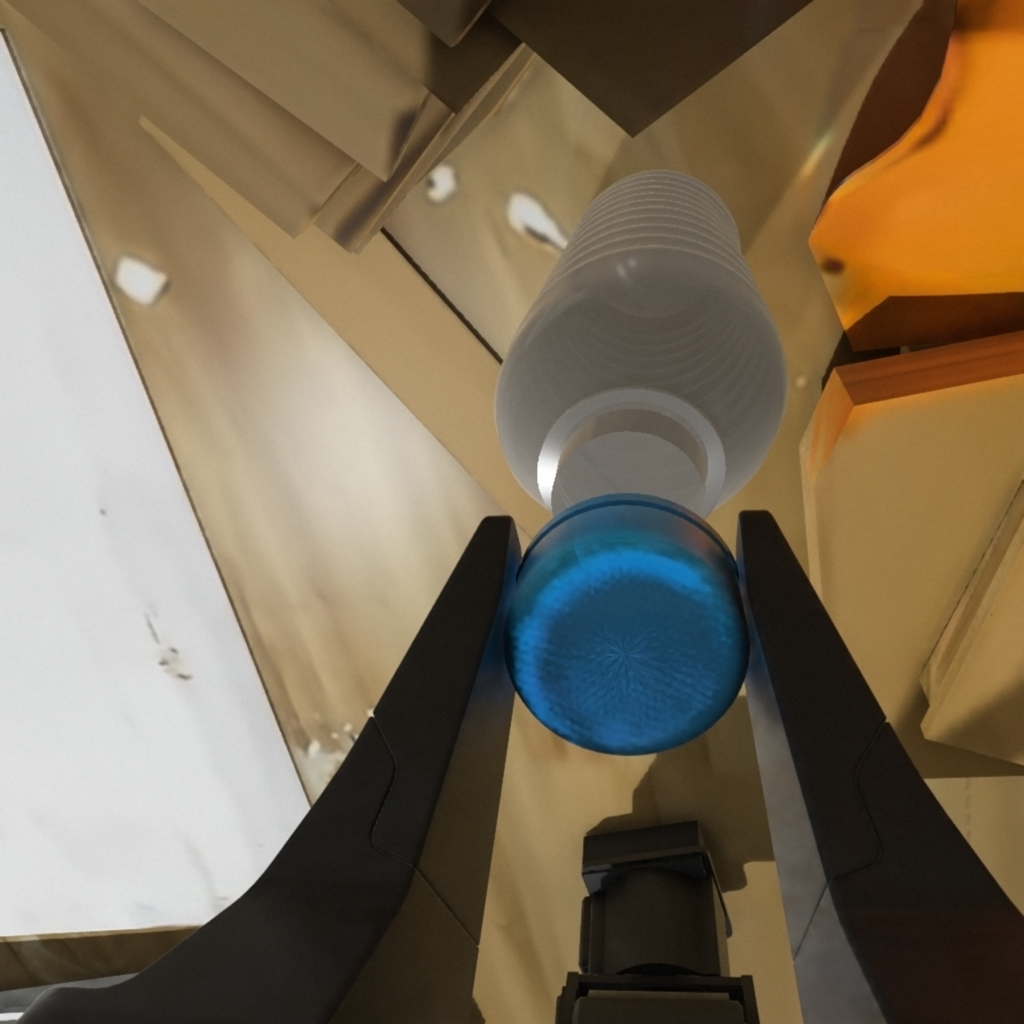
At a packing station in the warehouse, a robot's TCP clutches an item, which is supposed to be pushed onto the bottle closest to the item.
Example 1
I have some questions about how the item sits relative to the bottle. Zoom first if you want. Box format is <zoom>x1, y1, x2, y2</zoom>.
<zoom>430, 350, 840, 760</zoom>
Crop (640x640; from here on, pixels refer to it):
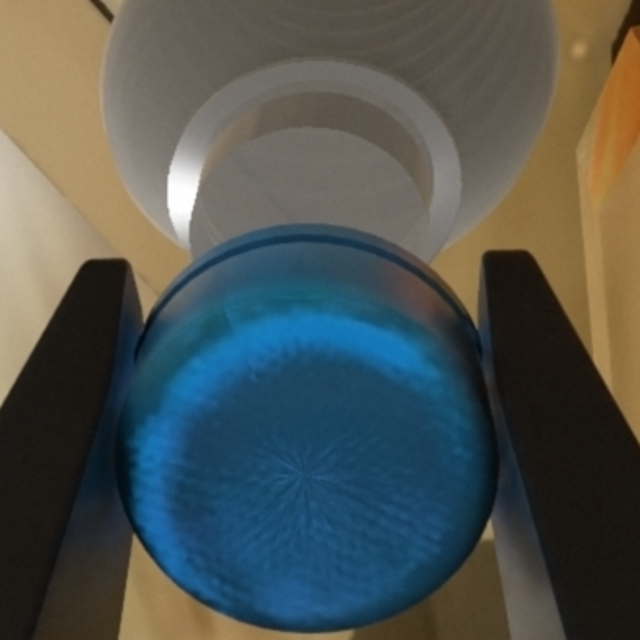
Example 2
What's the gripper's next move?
Tilt the item's tail end 9° to the far side, pivoting on its leading end. Shift the item 1.9 mm to the far side. Then slide it straight on.
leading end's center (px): (308, 392)
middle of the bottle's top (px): (307, 235)
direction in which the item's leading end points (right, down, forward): [0.12, -0.33, 0.94]
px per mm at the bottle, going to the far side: 8.0
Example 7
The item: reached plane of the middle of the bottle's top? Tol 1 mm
no
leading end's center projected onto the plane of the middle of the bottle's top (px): (309, 220)
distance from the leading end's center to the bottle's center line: 1.9 mm
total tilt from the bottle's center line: 9°
